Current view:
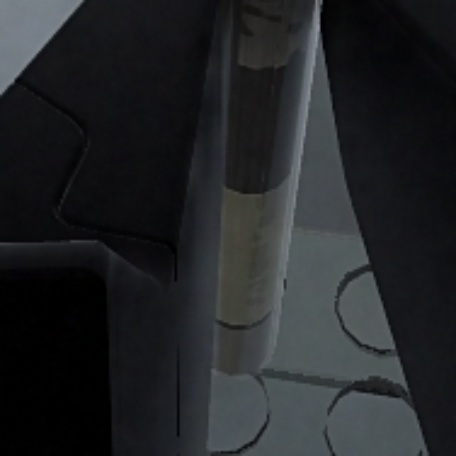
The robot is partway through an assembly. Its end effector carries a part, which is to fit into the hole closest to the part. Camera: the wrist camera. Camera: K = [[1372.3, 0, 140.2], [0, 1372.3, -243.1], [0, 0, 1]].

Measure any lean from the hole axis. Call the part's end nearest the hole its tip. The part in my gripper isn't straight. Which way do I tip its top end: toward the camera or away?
Away from the camera.
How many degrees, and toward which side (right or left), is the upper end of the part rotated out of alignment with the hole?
5° to the right
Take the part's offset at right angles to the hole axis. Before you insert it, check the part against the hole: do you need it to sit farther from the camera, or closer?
Farther
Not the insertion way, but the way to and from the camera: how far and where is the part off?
1 mm too close to the camera
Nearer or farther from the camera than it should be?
nearer
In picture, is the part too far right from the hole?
Yes
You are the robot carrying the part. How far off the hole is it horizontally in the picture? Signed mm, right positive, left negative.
+3 mm
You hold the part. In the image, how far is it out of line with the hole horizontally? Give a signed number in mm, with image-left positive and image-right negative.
-3 mm
